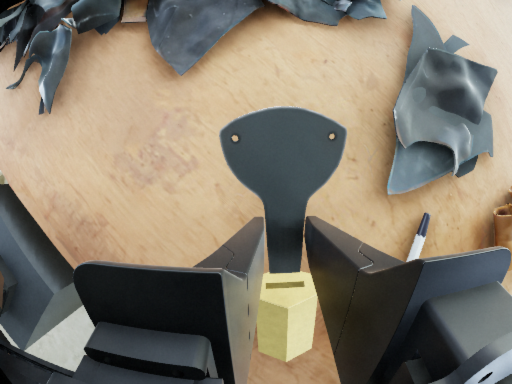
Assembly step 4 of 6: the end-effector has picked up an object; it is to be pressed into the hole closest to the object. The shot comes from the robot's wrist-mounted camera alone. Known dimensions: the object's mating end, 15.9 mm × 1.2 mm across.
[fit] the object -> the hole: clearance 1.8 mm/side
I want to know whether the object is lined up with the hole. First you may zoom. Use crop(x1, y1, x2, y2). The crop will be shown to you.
crop(180, 110, 390, 320)
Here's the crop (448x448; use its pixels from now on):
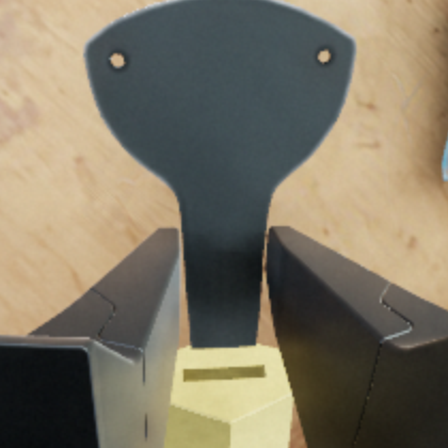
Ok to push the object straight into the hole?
Not yet. Tilt the object's rear end 3° to the far side, pivoting on its leading end. Shift the object 4.7 mm to the far side. Then slide it straight in.
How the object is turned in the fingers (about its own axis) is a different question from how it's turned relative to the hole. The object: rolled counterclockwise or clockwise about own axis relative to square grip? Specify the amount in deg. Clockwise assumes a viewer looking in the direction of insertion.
Clockwise, 1°
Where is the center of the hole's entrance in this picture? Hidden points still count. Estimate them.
(224, 373)
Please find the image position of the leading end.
(223, 346)
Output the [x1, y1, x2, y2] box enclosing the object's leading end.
[190, 343, 256, 349]
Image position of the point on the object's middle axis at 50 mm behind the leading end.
(222, 122)
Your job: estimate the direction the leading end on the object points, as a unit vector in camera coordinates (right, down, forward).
[0.05, 0.94, 0.35]
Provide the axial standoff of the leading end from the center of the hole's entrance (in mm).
11.0 mm
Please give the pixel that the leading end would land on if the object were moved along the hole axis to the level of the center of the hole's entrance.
(223, 385)
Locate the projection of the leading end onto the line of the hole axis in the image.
(224, 334)
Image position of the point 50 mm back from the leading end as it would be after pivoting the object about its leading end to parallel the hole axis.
(221, 118)
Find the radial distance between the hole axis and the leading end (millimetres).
4.7 mm
